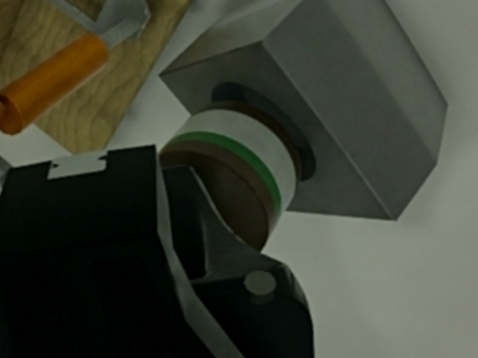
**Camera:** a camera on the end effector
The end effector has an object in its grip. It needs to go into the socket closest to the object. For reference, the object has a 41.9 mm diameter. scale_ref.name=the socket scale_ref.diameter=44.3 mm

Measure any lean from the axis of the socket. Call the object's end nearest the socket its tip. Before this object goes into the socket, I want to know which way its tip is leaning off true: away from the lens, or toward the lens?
Away from the lens
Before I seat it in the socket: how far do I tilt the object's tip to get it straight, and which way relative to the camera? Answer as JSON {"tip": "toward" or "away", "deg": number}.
{"tip": "toward", "deg": 28}
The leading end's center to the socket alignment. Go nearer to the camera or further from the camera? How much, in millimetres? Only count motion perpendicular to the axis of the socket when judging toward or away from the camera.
0 mm
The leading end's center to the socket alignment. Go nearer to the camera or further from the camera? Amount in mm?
0 mm
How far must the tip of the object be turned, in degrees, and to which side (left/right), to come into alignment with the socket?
5 degrees, right
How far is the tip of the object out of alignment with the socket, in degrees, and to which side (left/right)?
5 degrees, left
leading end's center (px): (242, 155)
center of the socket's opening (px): (262, 133)
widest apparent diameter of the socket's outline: 133 px
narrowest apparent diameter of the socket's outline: 56 px
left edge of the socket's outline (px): (213, 88)
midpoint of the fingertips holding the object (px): (165, 243)
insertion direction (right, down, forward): [0.67, -0.68, 0.30]
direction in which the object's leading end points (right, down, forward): [0.46, -0.52, 0.72]
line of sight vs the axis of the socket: 65 deg
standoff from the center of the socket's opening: 11 mm
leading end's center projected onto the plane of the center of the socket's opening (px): (262, 133)
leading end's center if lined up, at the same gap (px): (241, 155)
